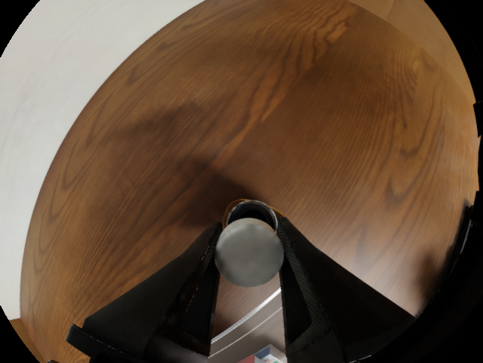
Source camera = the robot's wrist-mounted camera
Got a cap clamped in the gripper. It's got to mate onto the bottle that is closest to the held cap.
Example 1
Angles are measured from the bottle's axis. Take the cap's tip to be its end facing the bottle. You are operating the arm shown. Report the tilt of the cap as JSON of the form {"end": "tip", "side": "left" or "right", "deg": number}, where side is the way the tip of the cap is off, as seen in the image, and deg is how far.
{"end": "tip", "side": "left", "deg": 5.6}
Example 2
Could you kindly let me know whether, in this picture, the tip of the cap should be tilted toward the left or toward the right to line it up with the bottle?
The tip should be tilted toward the right.
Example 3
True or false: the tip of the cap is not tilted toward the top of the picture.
False
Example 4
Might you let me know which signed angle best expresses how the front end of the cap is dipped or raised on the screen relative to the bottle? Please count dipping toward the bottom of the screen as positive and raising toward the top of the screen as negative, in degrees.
-9.1°
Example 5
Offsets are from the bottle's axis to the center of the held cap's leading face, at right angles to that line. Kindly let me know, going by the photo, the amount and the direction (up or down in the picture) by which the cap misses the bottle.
Down, 10.6 mm
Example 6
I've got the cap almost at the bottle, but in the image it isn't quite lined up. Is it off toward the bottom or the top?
bottom
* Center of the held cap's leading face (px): x=248, y=248
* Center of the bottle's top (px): x=250, y=226
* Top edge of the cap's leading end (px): x=248, y=217
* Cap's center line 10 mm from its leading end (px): x=249, y=255
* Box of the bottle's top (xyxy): [227, 203, 274, 249]
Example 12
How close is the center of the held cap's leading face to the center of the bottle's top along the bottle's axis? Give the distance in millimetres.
Hard to tell from nearly end-on: about 3 to 14 mm. A look from the side would help.
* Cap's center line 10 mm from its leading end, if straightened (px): x=246, y=251
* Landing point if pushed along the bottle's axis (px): x=249, y=246
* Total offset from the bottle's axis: 10.6 mm
